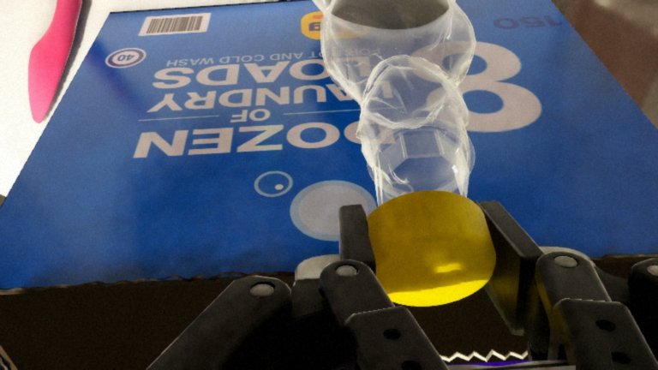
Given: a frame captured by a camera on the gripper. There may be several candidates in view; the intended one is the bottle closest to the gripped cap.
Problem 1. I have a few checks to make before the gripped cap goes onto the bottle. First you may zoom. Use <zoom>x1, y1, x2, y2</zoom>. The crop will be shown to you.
<zoom>300, 90, 540, 330</zoom>
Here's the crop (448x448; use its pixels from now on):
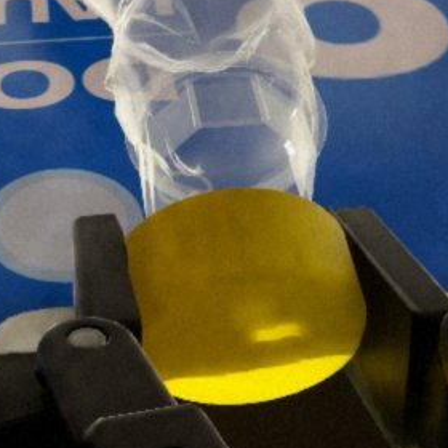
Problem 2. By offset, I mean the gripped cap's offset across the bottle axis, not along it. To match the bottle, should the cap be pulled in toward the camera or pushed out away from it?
Pushed out
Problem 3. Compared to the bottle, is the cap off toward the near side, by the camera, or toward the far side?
Toward the near side, 3.8 mm.
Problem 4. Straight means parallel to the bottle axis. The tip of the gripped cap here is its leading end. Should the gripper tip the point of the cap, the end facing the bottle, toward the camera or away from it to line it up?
Away from it
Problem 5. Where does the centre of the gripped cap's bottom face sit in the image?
(228, 261)
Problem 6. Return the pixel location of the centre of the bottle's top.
(229, 186)
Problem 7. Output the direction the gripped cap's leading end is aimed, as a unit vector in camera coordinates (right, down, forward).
[-0.06, -0.74, 0.67]
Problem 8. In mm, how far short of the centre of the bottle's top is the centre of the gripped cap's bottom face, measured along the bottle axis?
20.6 mm
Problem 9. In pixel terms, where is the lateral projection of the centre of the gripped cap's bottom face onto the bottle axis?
(249, 274)
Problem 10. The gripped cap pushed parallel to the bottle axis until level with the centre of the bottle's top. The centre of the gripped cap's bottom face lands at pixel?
(210, 173)
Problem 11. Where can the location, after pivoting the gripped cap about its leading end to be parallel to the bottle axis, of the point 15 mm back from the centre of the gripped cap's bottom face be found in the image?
(244, 337)
